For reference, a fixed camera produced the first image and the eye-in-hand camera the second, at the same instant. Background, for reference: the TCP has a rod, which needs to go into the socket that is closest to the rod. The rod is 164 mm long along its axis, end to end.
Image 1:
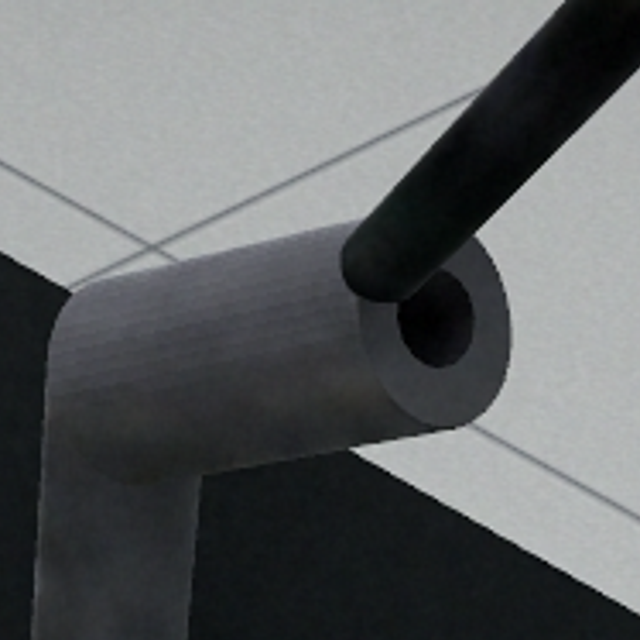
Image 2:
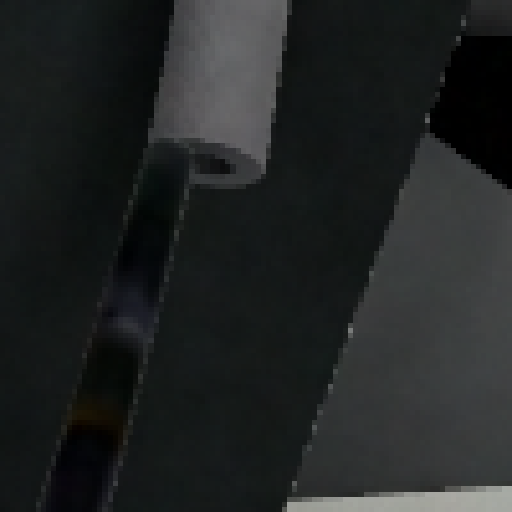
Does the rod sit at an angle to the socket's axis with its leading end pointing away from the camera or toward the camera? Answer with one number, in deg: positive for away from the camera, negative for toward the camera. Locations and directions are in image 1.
14

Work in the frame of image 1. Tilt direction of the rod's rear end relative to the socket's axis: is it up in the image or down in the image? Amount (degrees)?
Up, 19°

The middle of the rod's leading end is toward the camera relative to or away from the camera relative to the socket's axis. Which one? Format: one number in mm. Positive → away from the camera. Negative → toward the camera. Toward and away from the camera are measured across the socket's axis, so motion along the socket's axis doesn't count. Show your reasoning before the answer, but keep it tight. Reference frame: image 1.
Image 1: leading end at (374, 273), socket at (436, 317)
Image 2: leading end at (172, 151), socket at (205, 164)
Let g be the gap along the axis, d the offset away from image 1's camera, and s the offset downward in image 1
s ≈ -4.5 mm
In image 1 it looks -4.1 mm out along the axis: 0.73 g + 0.68 d + 0.01 s = -4.1
In image 2 it looks -5.1 mm across the axis (right is positive): 0.89 d - 0.46 s = -5.1
Solving: g = 1.9 mm, d = -8.1 mm
Answer: -8.1
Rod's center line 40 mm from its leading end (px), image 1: (609, 27)
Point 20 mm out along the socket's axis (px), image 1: (619, 279)
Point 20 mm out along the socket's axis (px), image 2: (184, 291)
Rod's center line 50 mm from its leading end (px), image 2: (92, 442)
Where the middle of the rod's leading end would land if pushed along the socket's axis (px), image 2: (174, 139)
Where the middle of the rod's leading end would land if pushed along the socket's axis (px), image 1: (356, 277)

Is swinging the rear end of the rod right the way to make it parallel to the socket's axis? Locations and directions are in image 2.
Yes
